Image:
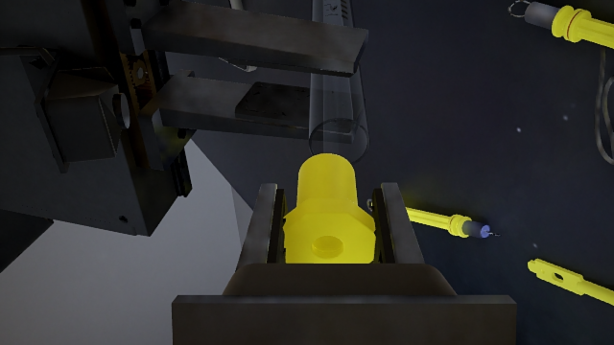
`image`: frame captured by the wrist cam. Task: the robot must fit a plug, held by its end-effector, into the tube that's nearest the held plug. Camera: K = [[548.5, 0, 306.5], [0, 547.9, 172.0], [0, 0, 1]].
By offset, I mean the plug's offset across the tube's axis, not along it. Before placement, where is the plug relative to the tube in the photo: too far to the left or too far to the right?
It's too far to the left.
